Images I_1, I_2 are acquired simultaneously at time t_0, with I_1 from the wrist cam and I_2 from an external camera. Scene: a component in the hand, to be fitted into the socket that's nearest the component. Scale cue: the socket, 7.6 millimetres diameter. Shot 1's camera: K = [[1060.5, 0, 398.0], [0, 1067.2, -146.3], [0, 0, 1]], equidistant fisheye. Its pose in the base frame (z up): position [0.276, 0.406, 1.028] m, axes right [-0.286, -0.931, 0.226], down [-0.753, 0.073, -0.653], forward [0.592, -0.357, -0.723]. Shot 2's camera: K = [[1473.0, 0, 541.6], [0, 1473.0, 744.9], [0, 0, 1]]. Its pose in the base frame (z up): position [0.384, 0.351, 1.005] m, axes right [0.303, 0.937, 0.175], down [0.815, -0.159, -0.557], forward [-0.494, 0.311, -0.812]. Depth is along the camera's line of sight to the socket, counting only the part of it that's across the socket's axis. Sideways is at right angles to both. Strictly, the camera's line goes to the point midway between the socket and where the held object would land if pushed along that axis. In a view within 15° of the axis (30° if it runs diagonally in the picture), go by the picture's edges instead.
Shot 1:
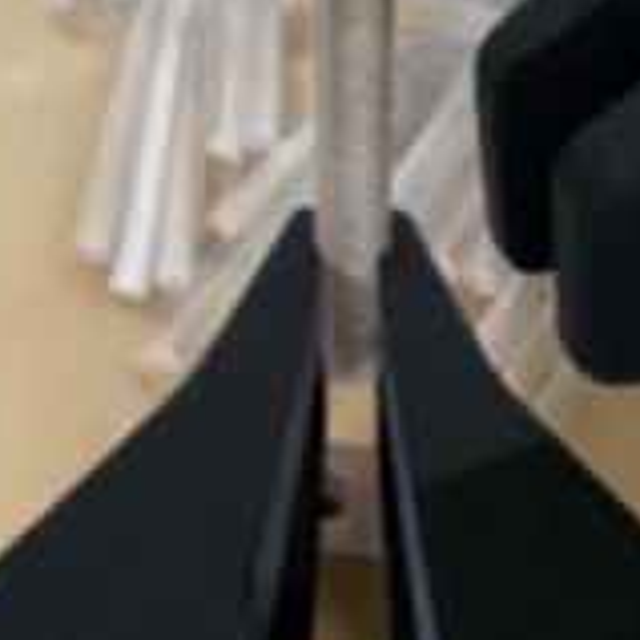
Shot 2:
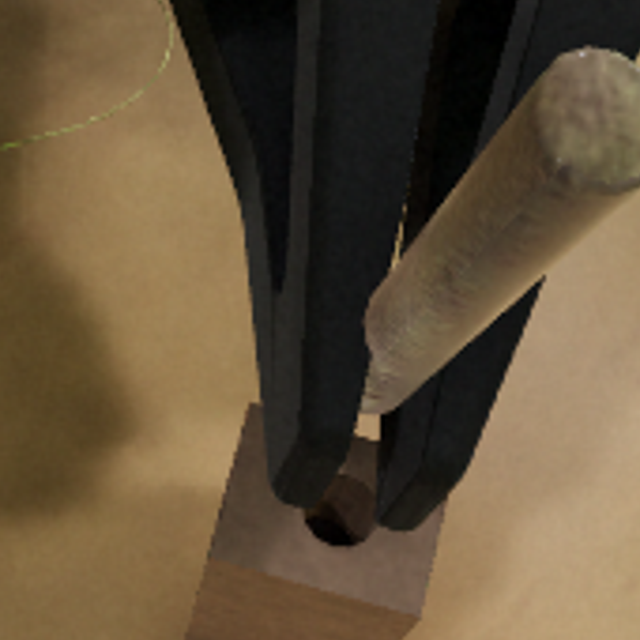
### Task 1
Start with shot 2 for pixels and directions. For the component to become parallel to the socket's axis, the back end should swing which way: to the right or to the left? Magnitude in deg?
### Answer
left, 5°

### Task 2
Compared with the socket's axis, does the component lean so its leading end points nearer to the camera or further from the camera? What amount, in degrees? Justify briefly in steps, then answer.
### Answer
If it were straight, the component would be seen about 25° from end-on
It's seen about 17° from end-on
Its back end leans 25 - 17 = 8° nearer to the camera, so its leading end points further from the camera
=> further, 8°
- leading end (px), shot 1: (352, 365)
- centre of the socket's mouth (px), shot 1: (318, 494)
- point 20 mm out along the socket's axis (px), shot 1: (323, 397)
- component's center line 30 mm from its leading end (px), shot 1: (352, 103)
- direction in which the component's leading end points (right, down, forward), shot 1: [-0.02, 0.97, 0.24]
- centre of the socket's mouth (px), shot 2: (340, 510)
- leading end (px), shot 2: (367, 374)
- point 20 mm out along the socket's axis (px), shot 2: (378, 440)
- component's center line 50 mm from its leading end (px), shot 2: (578, 146)
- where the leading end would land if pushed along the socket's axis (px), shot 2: (316, 485)
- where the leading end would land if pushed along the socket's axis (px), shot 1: (340, 509)

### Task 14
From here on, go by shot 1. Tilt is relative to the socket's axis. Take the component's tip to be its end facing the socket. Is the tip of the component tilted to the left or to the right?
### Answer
The tip is tilted to the right.

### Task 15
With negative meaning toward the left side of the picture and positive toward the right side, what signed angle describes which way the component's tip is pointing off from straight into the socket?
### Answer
+3°

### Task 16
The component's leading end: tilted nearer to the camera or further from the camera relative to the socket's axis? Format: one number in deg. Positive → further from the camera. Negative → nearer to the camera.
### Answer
-9

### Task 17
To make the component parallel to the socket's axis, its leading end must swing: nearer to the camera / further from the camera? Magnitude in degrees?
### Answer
further, 9°
